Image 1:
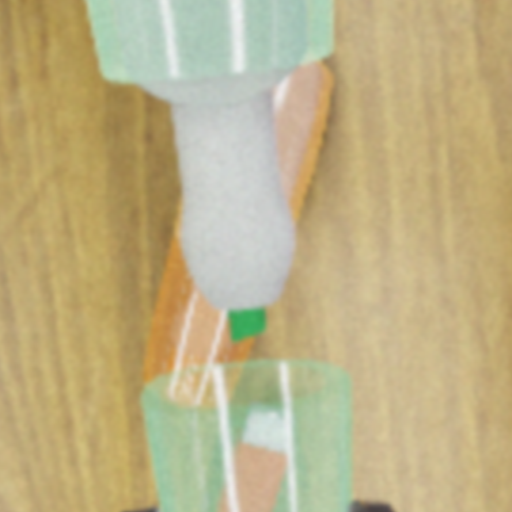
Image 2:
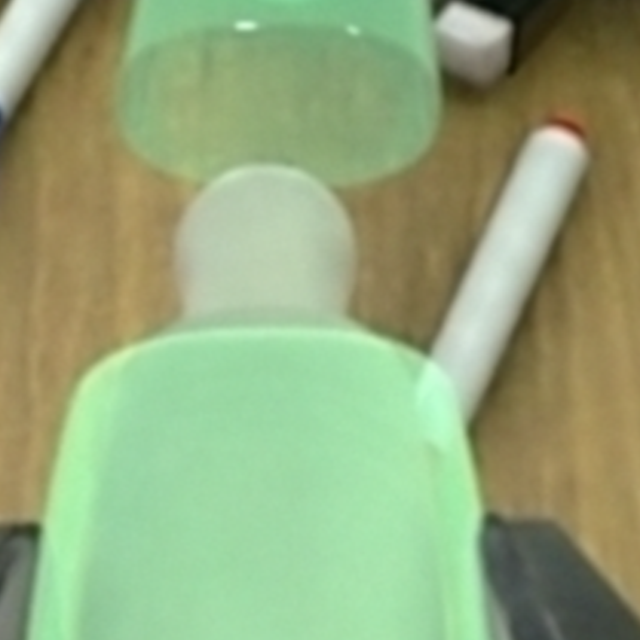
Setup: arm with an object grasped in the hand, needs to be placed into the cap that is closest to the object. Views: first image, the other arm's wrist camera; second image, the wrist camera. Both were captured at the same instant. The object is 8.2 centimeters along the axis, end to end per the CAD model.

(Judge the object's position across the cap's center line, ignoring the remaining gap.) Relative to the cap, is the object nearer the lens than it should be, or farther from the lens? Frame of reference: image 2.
Farther
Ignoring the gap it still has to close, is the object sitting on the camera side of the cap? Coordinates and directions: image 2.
No
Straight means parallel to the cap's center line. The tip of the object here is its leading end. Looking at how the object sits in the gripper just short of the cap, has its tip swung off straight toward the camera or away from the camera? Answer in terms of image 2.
Its tip has swung 3° away from the camera.
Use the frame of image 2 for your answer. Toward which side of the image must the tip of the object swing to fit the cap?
Right
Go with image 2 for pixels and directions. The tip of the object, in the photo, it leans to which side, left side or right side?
left
